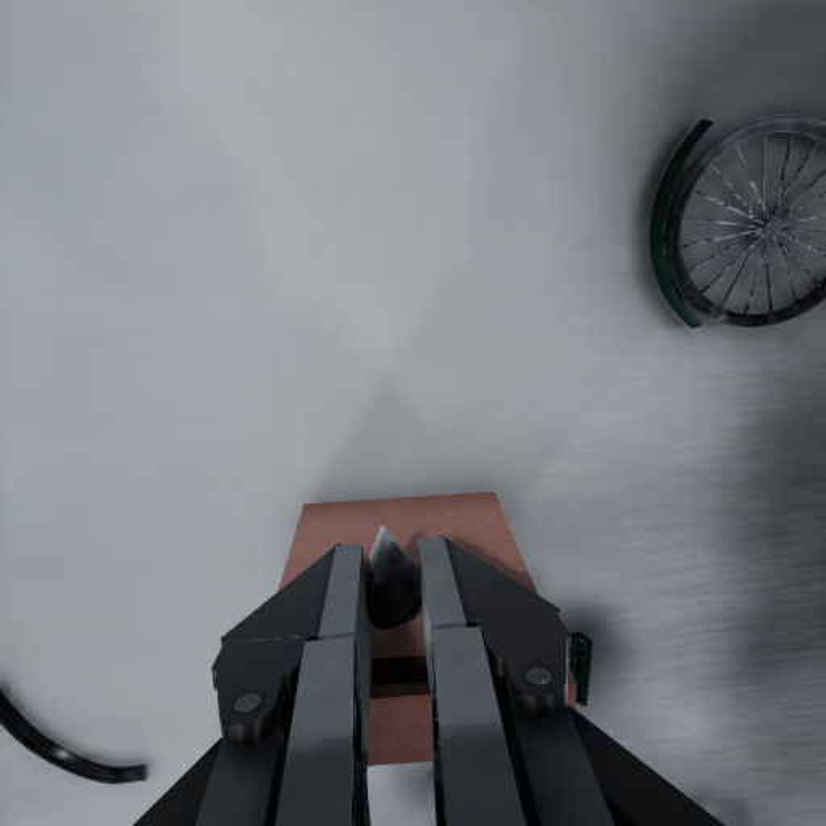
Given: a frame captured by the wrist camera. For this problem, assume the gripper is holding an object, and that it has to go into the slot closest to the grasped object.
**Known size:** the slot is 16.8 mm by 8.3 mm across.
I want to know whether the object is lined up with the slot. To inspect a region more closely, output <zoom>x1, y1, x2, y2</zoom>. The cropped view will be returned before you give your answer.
<zoom>280, 470, 560, 750</zoom>
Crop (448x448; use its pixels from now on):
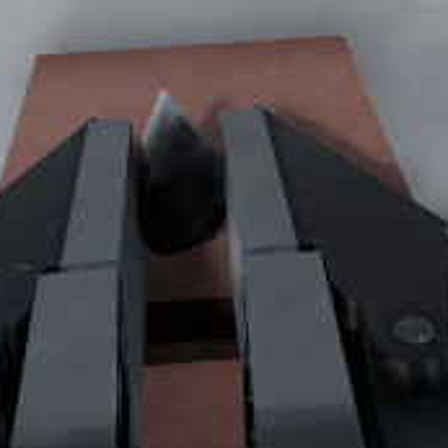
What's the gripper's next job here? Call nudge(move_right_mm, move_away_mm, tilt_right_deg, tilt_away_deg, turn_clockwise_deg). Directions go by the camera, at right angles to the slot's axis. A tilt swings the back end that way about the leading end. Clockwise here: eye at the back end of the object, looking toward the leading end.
nudge(-0.3, -9.2, -1, 5, 18)
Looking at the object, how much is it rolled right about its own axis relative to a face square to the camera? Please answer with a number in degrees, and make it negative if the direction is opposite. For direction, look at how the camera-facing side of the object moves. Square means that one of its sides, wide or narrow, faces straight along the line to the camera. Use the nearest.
17
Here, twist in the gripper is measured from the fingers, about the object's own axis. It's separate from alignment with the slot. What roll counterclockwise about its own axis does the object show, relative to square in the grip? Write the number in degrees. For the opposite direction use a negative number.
17
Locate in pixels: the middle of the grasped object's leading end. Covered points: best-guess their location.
(181, 238)
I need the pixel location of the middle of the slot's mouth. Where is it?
(184, 320)
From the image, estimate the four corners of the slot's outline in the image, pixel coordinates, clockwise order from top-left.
(126, 303), (242, 295), (246, 338), (123, 347)
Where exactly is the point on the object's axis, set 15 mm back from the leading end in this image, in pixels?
(177, 156)
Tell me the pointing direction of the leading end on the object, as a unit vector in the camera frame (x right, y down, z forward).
[0.02, 0.92, 0.39]
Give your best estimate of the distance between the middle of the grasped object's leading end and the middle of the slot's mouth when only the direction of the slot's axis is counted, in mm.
6.6
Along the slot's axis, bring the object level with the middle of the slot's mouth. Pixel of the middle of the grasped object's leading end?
(183, 275)
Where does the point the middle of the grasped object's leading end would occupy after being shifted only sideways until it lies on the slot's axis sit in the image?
(182, 281)
